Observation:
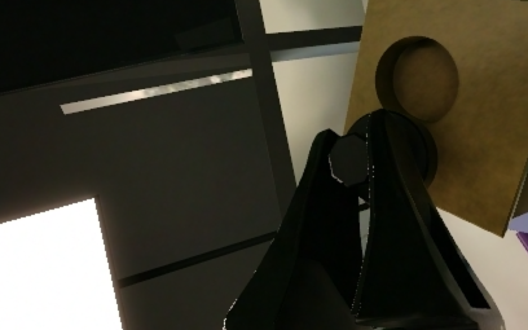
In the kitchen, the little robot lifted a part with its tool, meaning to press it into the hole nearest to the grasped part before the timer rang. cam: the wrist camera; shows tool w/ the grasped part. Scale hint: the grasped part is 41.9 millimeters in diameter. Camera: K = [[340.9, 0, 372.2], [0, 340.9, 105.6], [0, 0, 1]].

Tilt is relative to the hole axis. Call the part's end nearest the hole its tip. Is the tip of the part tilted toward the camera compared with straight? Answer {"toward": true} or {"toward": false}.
{"toward": false}

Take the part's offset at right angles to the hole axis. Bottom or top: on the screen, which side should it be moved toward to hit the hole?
top

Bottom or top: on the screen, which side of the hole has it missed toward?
bottom

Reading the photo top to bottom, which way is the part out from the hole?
Toward the bottom

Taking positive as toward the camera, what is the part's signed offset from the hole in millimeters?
-18.6 mm

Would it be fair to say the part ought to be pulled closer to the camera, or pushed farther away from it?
pulled

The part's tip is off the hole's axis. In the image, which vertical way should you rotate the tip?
Up
